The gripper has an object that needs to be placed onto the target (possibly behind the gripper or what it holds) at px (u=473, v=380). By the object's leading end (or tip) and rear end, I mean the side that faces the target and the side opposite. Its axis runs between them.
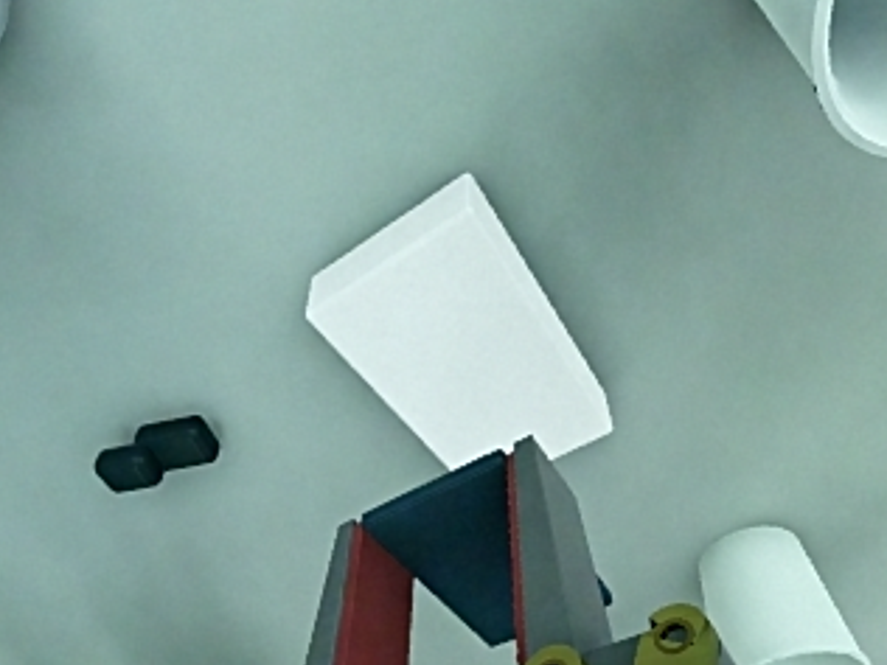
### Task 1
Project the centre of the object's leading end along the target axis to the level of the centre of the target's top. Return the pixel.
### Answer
[479, 340]
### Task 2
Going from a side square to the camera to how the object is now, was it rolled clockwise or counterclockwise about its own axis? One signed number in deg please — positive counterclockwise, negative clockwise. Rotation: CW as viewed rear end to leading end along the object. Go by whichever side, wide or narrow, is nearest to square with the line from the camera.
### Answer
29
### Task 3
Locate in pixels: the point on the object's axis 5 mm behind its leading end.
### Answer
[495, 569]
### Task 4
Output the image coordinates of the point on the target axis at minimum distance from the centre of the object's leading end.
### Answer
[485, 592]
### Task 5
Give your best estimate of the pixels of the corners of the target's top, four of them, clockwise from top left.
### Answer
[303, 317], [471, 207], [614, 432], [474, 497]
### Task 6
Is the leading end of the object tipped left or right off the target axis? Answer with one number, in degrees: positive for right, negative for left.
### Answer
2
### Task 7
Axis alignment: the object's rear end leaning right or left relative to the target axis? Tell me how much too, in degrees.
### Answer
2 degrees left
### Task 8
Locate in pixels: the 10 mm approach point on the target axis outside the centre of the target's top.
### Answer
[474, 398]
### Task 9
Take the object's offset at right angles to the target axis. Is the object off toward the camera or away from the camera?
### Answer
toward the camera
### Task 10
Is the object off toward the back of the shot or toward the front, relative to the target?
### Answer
Toward the front
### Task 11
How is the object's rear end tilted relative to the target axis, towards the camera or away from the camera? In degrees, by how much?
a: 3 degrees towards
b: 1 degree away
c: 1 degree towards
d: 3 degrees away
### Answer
a
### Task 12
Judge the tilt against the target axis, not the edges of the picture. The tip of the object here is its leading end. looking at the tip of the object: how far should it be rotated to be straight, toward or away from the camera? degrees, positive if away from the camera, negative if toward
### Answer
-3°
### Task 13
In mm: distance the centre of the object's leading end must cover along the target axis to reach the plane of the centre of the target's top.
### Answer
95 mm
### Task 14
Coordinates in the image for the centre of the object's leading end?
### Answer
[494, 554]
